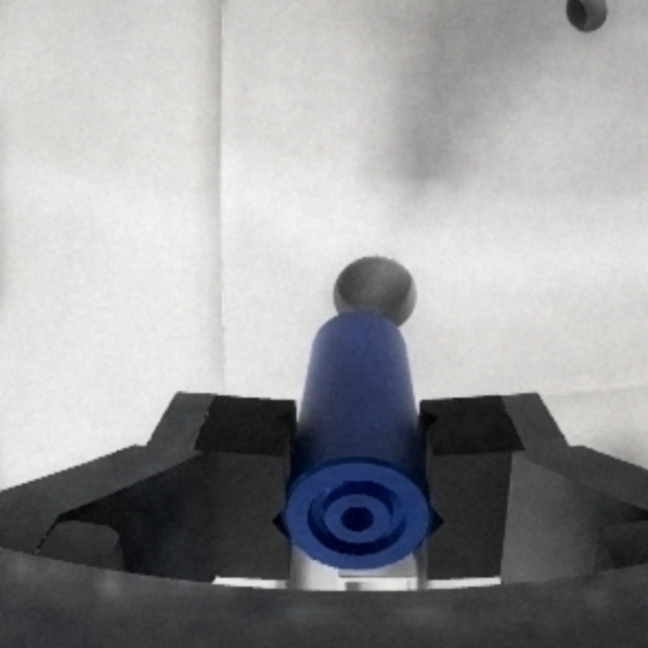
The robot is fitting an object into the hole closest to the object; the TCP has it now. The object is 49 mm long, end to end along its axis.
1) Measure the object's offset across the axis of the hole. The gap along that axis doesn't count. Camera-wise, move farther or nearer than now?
Nearer
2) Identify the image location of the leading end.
(359, 353)
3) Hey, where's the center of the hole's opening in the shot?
(375, 295)
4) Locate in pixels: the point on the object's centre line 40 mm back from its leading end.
(357, 476)
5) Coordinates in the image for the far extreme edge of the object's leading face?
(361, 395)
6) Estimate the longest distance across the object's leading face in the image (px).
96 px
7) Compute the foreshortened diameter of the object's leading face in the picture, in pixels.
85 px
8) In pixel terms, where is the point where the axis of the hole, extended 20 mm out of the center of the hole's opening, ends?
(377, 327)
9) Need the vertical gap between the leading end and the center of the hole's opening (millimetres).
26.4 mm
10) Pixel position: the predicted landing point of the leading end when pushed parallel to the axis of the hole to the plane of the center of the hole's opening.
(358, 307)
